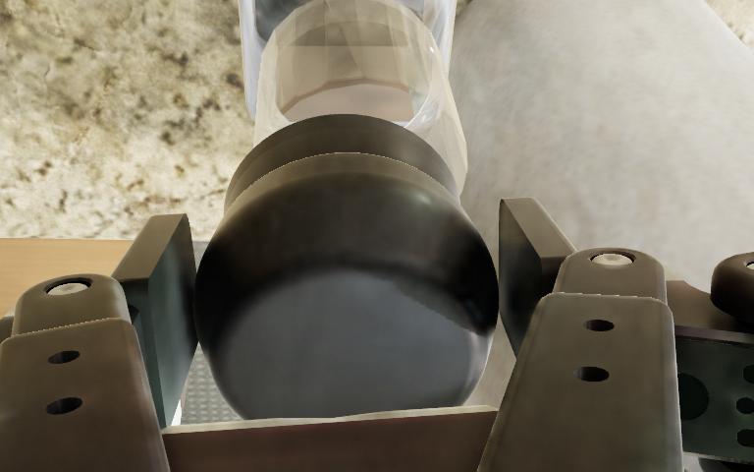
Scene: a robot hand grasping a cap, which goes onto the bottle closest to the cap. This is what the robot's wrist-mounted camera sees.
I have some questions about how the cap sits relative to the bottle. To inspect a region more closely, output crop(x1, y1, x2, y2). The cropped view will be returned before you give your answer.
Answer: crop(80, 0, 550, 470)
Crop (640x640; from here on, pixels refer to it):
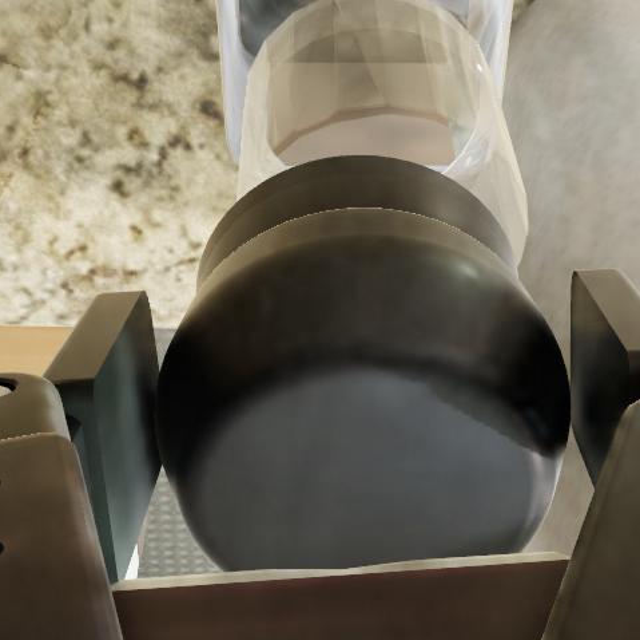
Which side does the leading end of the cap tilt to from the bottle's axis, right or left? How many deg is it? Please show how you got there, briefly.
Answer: Leading end at [358, 299]
30 mm back along its center line: [365, 432]
If it were straight, that would be at [368, 448]
The difference has a component of 1.3 px left
At about 7.91 px/mm, that's 1.3 / 7.91 = 0.2 mm
Its rear end leans asin(0.2 / 30) = 0° that way
So: 0 degrees
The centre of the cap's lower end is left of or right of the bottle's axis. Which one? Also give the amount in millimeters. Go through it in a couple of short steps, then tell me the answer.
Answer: Leading end at [358, 299], bottle at [383, 243]
Gap along the axis ≈ 5.5 mm
Pushed straight on, it lands at [357, 276]
Its miss has a component of 28.5 px left
Scale that way ≈ 6.64 px/mm
Offset = 28.5 / 6.64 = 4.3 mm
So: left, 4.3 mm
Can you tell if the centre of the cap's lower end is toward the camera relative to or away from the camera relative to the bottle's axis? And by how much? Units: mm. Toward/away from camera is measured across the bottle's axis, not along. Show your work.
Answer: Leading end at [358, 299], bottle at [383, 243]
Gap along the axis ≈ 5.5 mm
Pushed straight on, it lands at [357, 276]
Its miss has a component of 31.7 px away from the camera
Scale that way ≈ 5.31 px/mm
Offset = 31.7 / 5.31 = 6.0 mm
So: away, 6.0 mm
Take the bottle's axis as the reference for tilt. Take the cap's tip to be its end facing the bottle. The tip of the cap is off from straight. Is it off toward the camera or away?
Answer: away
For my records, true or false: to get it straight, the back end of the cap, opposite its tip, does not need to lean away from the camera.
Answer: False
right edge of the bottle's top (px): [527, 231]
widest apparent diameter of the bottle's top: 288 px
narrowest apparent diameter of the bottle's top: 232 px
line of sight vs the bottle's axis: 36 degrees
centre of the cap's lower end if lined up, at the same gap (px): [385, 265]
